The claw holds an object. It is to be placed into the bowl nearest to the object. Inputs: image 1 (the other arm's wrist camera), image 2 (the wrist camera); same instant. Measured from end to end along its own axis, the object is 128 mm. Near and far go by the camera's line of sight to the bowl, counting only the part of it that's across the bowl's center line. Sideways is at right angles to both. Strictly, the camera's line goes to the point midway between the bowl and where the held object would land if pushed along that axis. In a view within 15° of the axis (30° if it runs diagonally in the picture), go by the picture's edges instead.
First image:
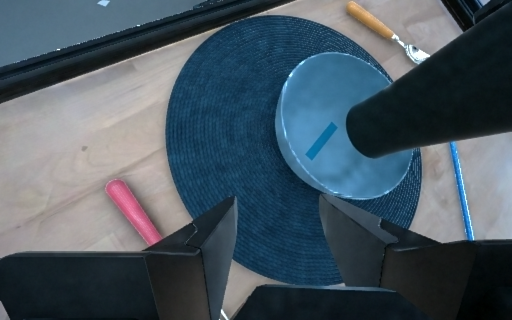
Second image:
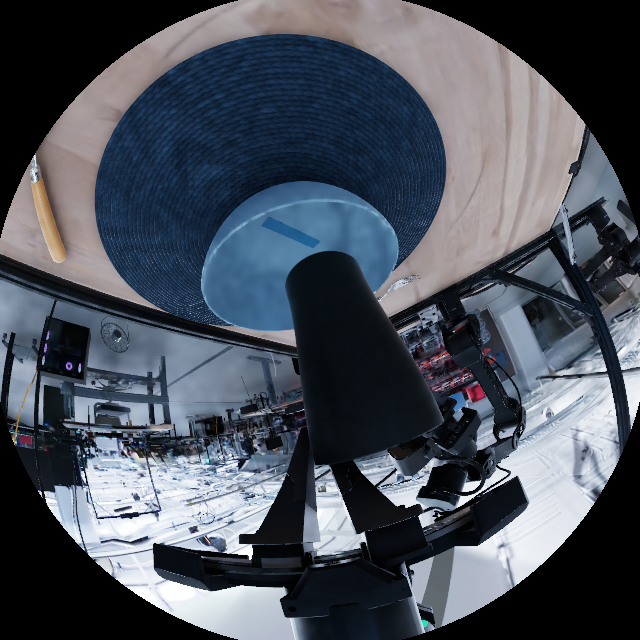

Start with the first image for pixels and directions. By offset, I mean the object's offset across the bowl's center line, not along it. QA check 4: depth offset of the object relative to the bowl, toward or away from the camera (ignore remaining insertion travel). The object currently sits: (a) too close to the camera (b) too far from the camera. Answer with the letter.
b

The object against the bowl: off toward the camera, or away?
away

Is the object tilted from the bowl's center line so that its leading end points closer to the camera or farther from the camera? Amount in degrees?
Closer, 7 deg

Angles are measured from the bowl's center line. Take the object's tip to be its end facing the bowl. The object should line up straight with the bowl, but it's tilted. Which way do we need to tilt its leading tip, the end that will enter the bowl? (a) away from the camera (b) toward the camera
a
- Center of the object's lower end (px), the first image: (366, 131)
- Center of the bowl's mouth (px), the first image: (352, 120)
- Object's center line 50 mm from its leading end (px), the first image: (413, 111)
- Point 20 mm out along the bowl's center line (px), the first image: (366, 113)
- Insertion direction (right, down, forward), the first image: [-0.28, 0.22, 0.93]
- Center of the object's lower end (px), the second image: (322, 278)
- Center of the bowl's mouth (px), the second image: (305, 285)
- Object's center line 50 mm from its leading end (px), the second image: (341, 331)
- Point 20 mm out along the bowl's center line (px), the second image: (311, 305)
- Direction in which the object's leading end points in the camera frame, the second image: [-0.25, -0.81, 0.52]
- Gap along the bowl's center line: 4.6 mm
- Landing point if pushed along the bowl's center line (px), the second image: (321, 274)
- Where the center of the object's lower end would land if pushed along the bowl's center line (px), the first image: (363, 132)
